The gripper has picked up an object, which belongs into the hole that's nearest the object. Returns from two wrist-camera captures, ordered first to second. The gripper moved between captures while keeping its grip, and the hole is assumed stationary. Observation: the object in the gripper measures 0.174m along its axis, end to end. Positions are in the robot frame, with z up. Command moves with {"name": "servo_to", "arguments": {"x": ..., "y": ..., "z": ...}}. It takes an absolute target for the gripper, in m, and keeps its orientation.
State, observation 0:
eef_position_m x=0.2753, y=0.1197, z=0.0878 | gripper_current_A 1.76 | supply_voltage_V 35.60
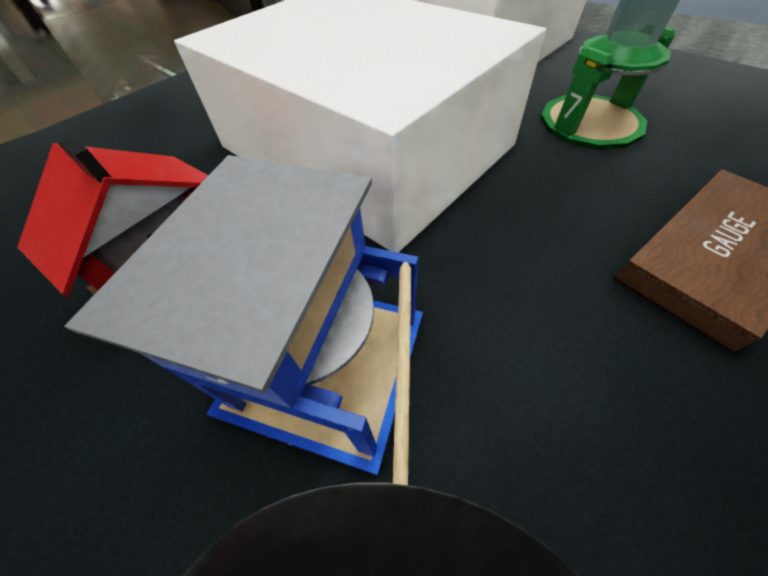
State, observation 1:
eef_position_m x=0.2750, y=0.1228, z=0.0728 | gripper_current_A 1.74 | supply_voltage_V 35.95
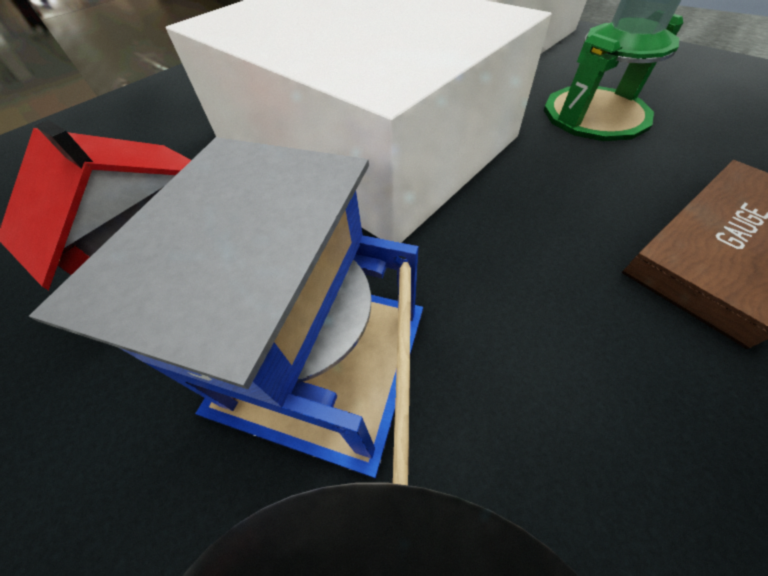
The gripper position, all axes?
x=0.2750, y=0.1228, z=0.0728
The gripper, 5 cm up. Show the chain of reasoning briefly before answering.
Now at x=0.2750, y=0.1228, z=0.0728
Move by x=0.0000, y=0.0000, z=0.0500
x: 0.2750 + 0.0000 = 0.2750
y: 0.1228 + 0.0000 = 0.1228
z: 0.0728 + 0.0500 = 0.1228
Final answer: {"name": "servo_to", "arguments": {"x": 0.2750, "y": 0.1228, "z": 0.1228}}
